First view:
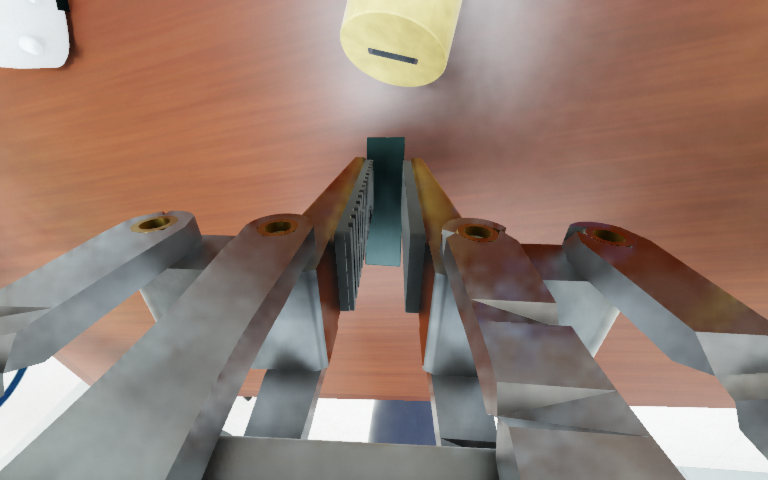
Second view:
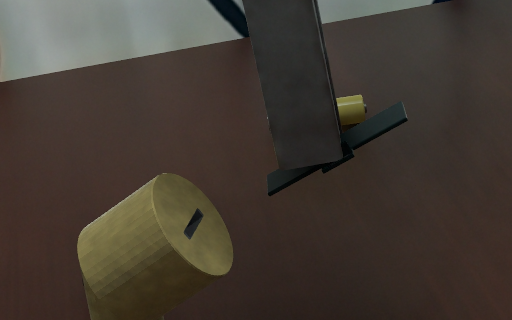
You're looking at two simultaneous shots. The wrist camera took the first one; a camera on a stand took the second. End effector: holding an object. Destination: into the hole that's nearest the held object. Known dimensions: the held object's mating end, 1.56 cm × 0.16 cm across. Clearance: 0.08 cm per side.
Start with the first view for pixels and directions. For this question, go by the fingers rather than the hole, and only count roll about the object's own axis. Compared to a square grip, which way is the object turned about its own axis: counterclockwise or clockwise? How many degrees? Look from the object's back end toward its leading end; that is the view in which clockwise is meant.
counterclockwise, 8 degrees
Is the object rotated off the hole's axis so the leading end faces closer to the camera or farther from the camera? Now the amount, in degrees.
closer, 7 degrees
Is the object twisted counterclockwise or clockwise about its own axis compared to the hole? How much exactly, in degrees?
counterclockwise, 7 degrees
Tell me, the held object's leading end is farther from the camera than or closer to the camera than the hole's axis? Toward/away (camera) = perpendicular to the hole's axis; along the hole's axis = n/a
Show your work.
The first view: leading end at (385, 137), hole at (392, 56)
The second view: leading end at (267, 186), hole at (193, 223)
Let g be the gap along the axis, d the offset away from the first view's camera, and s the offset to the right in the first view
s ≈ 4.8 mm
In the first view it looks 27.0 mm out along the axis: 0.86 g + 0.52 d - 0.01 s = 27.0
In the second view it looks 3.6 mm across the axis (down is positive): 0.99 d - 0.1 s = 3.6
Solving: g = 29.0 mm, d = 4.1 mm
Answer: farther
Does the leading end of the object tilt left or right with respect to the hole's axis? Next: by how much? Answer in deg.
left, 13 degrees
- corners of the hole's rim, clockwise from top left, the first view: (370, 48), (414, 58), (414, 63), (371, 54)
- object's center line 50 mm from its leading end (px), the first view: (382, 257)
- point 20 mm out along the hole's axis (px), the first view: (380, 107)
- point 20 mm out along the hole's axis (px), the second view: (236, 194)
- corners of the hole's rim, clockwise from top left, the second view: (197, 209), (202, 216), (190, 238), (184, 231)
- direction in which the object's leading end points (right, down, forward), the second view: [-0.86, 0.48, 0.19]
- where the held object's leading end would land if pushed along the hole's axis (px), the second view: (205, 228)
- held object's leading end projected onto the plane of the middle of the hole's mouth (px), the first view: (403, 66)
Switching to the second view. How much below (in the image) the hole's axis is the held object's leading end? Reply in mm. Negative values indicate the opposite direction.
+3.6
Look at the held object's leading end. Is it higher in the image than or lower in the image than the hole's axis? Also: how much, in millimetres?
lower, 3.6 mm
